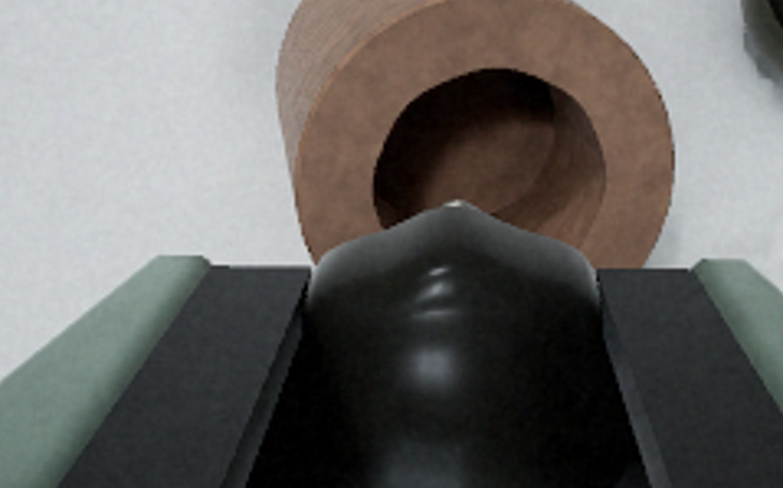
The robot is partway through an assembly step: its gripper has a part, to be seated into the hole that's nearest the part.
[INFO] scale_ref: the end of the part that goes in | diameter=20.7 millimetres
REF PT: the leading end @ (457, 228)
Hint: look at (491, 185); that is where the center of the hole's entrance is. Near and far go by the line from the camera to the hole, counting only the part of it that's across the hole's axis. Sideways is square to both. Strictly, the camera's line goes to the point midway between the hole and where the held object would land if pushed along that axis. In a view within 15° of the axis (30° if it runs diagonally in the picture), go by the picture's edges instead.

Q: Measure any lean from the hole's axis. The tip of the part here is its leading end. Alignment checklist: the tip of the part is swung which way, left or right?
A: right
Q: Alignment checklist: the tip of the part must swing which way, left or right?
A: left
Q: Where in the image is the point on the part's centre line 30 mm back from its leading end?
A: (454, 402)
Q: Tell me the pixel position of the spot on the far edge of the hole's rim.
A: (543, 279)
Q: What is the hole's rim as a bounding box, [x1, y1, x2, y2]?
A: [371, 67, 606, 295]
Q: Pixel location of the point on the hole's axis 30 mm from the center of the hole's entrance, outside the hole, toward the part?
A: (565, 303)
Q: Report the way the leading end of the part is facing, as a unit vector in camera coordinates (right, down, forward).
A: [-0.04, -0.48, 0.88]
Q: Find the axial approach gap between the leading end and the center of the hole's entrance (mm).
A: 6.6 mm
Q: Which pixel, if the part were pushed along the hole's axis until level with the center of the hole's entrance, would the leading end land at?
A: (446, 205)
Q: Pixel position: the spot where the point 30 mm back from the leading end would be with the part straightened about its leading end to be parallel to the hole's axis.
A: (526, 366)
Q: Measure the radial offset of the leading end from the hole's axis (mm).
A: 4.9 mm
